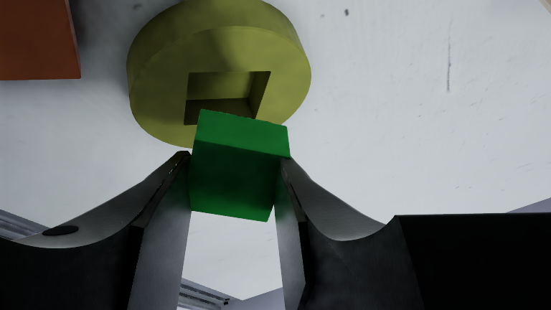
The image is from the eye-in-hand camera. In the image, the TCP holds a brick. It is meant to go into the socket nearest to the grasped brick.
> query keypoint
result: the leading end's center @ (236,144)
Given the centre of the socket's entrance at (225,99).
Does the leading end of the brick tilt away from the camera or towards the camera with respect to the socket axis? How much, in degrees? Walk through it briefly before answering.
If it were straight, the brick would be seen about 58° from end-on
It's seen about 36° from end-on
Its tail end leans 58 - 36 = 22° towards the camera, so its leading end points away from the camera
=> 22° away

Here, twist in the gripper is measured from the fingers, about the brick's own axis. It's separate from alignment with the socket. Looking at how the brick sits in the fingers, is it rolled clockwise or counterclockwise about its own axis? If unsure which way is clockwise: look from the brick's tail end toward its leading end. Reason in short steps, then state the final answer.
Across its leading end, its midline runs from (202,137) to (269,150)
Square in the fingers, that would run from (202,144) to (270,144)
So it's rolled about 13° clockwise
=> clockwise

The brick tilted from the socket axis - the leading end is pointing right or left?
right

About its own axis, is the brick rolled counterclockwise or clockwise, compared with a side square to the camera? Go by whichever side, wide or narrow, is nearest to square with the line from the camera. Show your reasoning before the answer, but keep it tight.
Across its leading end, its midline runs from (202,137) to (269,150)
Square to the camera, that would run from (202,142) to (270,146)
So it's rolled about 9° clockwise
=> clockwise

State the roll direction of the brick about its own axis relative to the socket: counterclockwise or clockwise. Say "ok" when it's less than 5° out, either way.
ok

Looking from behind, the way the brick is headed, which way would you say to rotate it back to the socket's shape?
Counterclockwise.

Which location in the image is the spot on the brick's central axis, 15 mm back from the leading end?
(235,168)

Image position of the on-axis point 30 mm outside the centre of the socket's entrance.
(240,159)

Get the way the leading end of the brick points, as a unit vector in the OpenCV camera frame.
[-0.04, -0.61, 0.79]

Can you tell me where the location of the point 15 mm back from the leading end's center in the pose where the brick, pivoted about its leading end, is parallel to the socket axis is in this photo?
(244,177)

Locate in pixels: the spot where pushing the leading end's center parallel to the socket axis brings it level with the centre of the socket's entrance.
(225,99)
